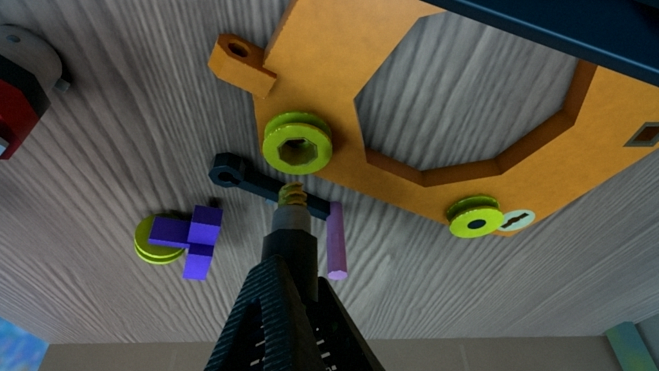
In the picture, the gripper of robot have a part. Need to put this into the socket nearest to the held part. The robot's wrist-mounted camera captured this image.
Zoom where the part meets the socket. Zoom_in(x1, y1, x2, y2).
zoom_in(190, 90, 390, 290)
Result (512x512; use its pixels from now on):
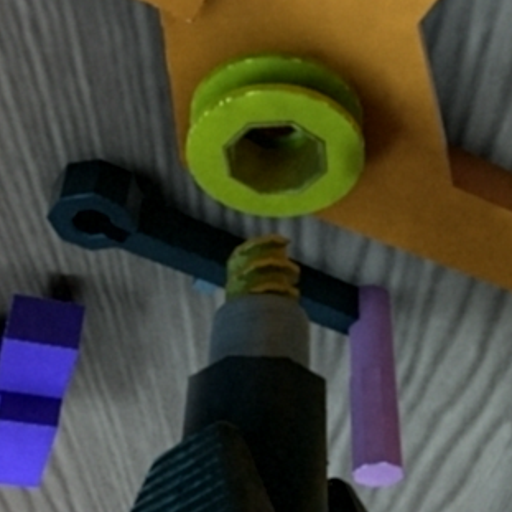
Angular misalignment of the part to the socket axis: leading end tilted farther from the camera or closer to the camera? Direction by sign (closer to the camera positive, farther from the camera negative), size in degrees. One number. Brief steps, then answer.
Leading end at (264, 250)
30 mm back along its center line: (257, 404)
If it were straight, that would be at (258, 405)
The difference has a component of 0.9 px closer to the camera
At about 3.32 px/mm, that's 0.9 / 3.32 = 0.3 mm
Its rear end leans asin(0.3 / 30) = 1° that way, so its leading end points farther from the camera
Final answer: -1
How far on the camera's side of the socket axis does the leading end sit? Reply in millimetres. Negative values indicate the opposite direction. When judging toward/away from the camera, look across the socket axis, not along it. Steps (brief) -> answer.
Leading end at (264, 250), socket at (275, 160)
Gap along the axis ≈ 24.4 mm
Pushed straight in, it lands at (268, 149)
Its miss has a component of 10.7 px closer to the camera
Scale that way ≈ 3.74 px/mm
Offset = 10.7 / 3.74 = 2.9 mm
Final answer: 2.9
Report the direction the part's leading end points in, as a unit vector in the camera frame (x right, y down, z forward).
[-0.03, -0.77, 0.64]
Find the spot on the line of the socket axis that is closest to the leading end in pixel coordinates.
(272, 261)
